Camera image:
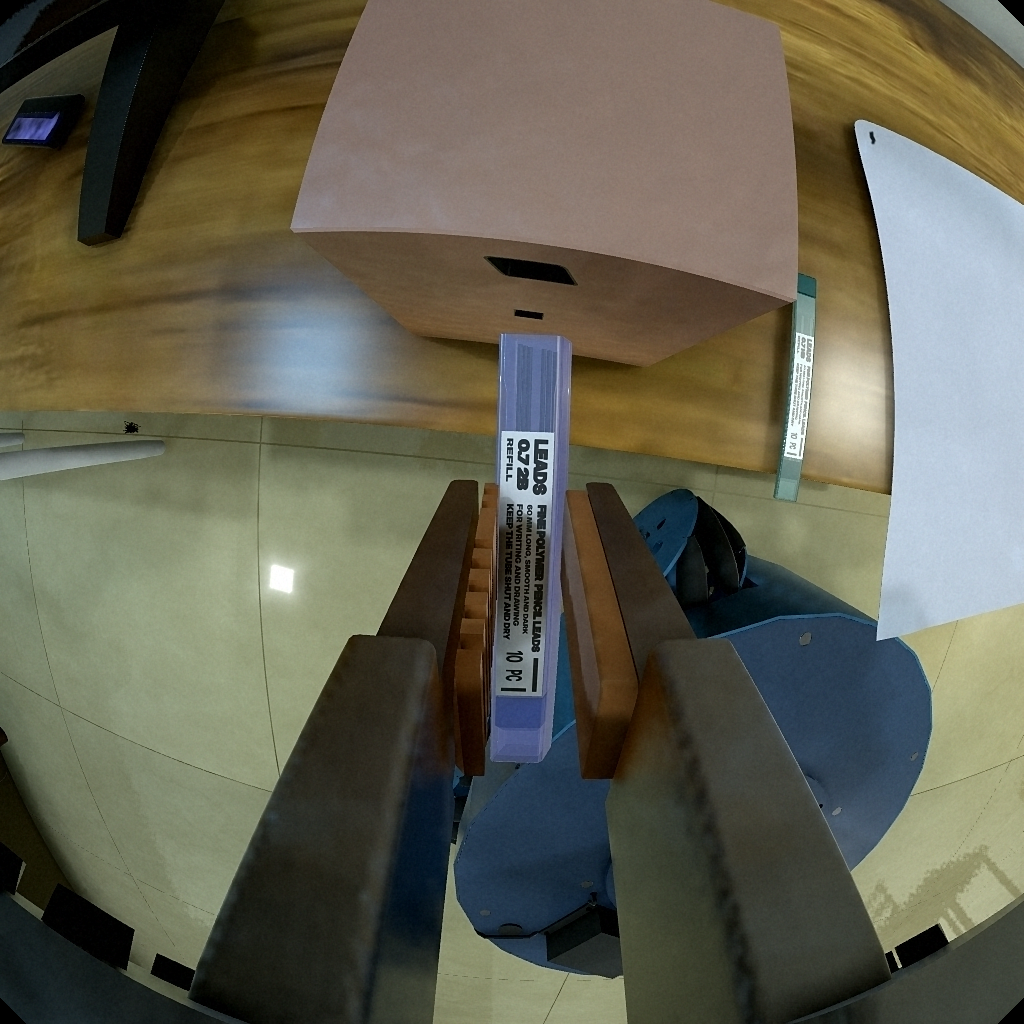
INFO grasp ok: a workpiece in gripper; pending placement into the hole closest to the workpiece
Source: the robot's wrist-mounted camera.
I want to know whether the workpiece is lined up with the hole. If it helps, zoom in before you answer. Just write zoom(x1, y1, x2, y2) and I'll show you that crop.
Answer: zoom(290, 120, 810, 640)
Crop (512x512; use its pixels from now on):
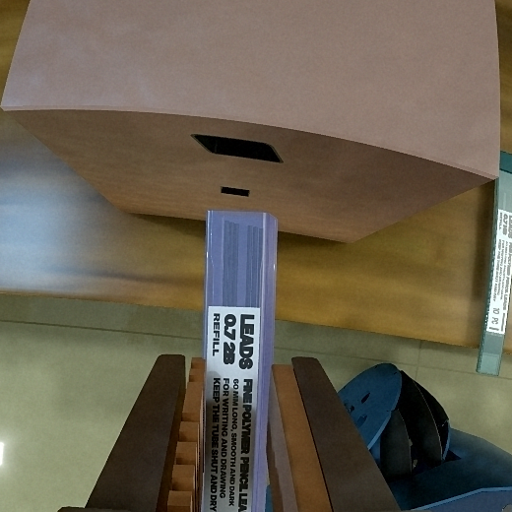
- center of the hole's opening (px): (239, 148)
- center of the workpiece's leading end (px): (243, 213)
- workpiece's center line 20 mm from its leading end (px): (239, 348)
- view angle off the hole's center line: 71°
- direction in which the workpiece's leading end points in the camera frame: [0.03, -0.99, -0.16]
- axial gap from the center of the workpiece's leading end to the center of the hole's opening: 10.8 mm
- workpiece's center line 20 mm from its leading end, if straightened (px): (224, 347)
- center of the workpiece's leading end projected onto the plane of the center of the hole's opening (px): (252, 146)
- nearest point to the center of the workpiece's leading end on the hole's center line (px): (229, 214)
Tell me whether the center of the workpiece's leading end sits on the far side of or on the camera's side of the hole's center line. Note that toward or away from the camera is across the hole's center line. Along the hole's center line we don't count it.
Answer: camera's side
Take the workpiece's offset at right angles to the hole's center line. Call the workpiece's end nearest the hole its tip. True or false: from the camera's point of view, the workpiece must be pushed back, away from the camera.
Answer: True
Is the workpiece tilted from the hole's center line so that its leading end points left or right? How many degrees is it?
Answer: left, 6°
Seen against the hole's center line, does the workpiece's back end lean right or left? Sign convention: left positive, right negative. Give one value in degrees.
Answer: -6
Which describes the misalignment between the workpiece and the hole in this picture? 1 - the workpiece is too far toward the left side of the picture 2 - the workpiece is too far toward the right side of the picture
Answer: 2
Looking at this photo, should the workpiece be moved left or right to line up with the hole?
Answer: It should be moved left.
